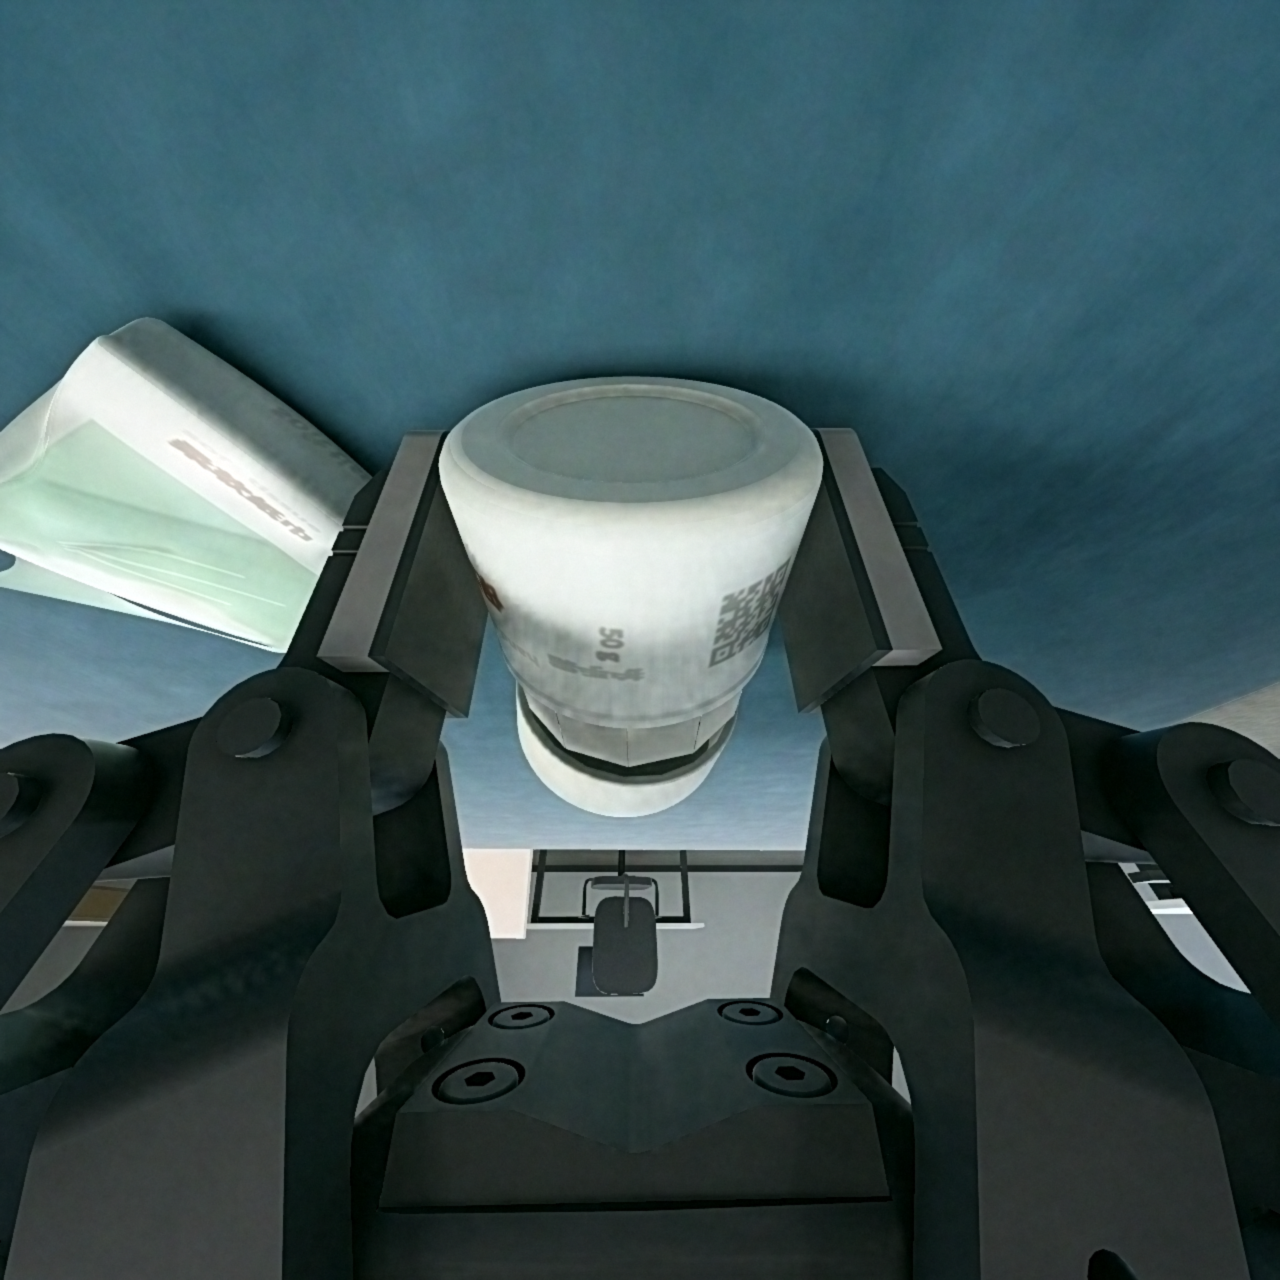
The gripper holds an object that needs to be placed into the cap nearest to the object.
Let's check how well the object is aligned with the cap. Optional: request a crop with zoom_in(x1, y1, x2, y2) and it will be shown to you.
zoom_in(250, 270, 920, 940)
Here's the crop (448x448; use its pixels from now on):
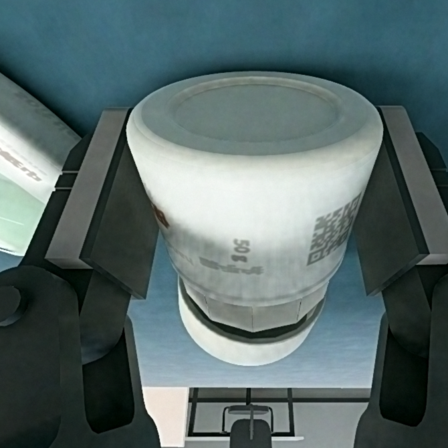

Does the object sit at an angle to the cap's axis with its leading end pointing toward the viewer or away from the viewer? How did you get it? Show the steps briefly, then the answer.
Leading end at (256, 264)
30 mm back along its center line: (256, 186)
If it were straight, that would be at (275, 191)
The difference has a component of 2.2 px away from the viewer
At about 2.55 px/mm, that's 2.2 / 2.55 = 0.9 mm
Its tail end leans asin(0.9 / 30) = 2° that way, so its leading end points toward the viewer
=> toward

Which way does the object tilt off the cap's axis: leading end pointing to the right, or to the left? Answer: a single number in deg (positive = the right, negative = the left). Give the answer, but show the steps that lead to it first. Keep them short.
Leading end at (256, 264)
30 mm back along its center line: (256, 186)
If it were straight, that would be at (275, 191)
The difference has a component of 20.2 px to the left
At about 4.12 px/mm, that's 20.2 / 4.12 = 4.9 mm
Its tail end leans asin(4.9 / 30) = 9° that way, so its leading end points to the right
=> 9

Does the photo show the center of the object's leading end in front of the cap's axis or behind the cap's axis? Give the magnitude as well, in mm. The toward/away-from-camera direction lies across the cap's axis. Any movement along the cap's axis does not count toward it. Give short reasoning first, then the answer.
Leading end at (256, 264), cap at (255, 271)
Gap along the axis ≈ 6.7 mm
Pushed straight in, it lands at (254, 275)
Its miss has a component of 4.6 px toward the viewer
Scale that way ≈ 2.37 px/mm
Offset = 4.6 / 2.37 = 1.9 mm
=> in front, 1.9 mm
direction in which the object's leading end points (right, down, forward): [0.00, 0.68, 0.73]
